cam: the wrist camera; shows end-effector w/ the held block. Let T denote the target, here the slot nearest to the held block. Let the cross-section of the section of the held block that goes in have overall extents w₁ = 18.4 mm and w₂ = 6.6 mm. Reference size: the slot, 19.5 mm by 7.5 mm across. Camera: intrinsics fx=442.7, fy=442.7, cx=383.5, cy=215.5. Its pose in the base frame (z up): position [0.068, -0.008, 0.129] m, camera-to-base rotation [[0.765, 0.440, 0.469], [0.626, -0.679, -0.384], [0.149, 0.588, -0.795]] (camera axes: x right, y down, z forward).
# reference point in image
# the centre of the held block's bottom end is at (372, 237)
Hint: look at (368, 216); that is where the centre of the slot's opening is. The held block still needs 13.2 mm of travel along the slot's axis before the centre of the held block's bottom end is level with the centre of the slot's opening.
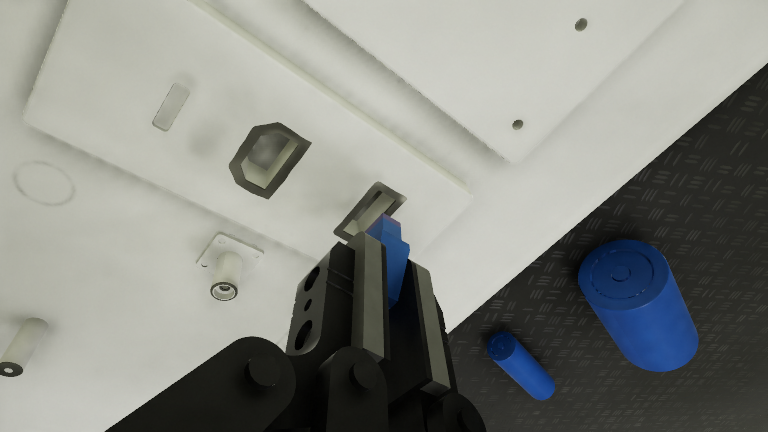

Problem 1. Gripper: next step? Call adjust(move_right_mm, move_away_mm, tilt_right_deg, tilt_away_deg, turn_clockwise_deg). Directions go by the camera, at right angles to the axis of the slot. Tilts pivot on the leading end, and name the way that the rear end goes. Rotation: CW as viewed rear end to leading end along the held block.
adjust(0.1, 2.0, 8, -1, 2)

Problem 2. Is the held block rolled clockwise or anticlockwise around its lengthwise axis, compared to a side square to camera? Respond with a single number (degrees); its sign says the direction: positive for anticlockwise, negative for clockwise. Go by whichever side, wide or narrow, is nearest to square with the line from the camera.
-36

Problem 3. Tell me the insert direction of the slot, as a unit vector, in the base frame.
[0.00, 0.00, -1.00]

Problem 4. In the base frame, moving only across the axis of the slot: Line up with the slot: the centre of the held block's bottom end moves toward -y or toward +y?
-y

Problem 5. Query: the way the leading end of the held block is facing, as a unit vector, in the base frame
[0.08, 0.12, -0.99]

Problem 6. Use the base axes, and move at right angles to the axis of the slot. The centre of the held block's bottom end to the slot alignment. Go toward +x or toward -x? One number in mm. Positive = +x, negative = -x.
1.5

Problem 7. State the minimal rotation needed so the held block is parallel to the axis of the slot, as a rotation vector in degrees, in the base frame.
[-7, 5, 0]
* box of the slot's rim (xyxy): [344, 191, 393, 239]
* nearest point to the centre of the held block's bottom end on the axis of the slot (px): (374, 242)
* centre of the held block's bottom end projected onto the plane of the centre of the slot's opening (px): (367, 211)
